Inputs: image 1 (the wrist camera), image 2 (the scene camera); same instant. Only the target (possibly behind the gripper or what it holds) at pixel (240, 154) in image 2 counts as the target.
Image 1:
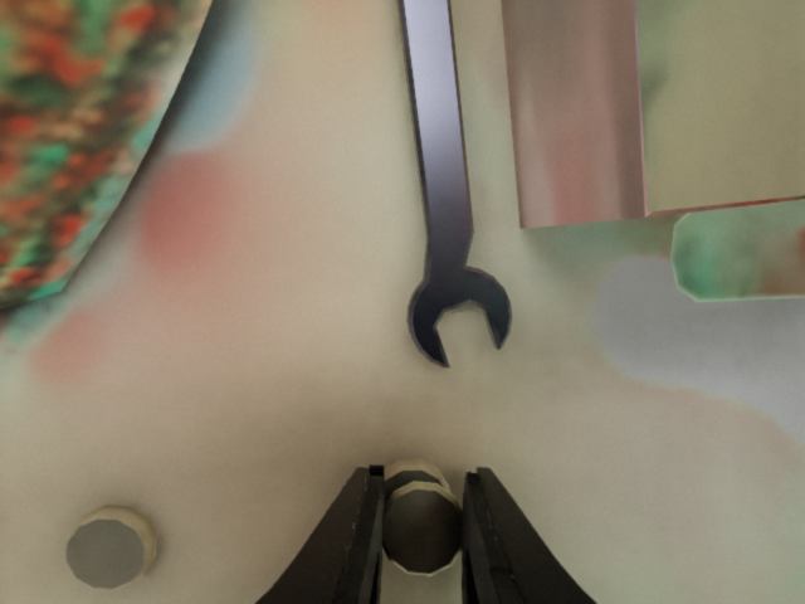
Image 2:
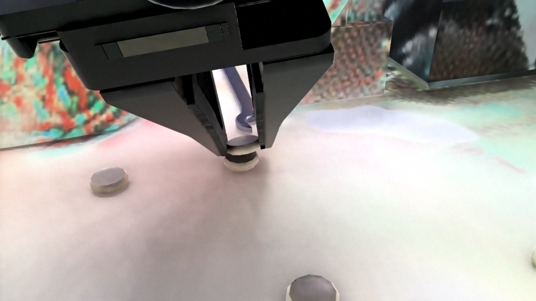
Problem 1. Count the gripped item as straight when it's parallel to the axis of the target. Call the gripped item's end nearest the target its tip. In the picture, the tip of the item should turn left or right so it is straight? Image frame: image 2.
left
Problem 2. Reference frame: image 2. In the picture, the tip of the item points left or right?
right
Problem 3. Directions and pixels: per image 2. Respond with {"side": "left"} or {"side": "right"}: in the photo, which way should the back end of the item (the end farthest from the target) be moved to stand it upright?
{"side": "right"}
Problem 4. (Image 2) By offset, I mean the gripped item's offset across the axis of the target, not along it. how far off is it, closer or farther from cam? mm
closer, 2 mm
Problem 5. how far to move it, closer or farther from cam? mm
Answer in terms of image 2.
farther, 2 mm
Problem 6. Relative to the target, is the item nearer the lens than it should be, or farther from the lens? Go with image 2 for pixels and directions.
Nearer
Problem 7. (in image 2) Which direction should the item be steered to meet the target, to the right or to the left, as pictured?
It should be steered to the left.
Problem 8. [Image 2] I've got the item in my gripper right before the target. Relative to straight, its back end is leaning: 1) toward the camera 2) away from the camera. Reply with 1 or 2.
2
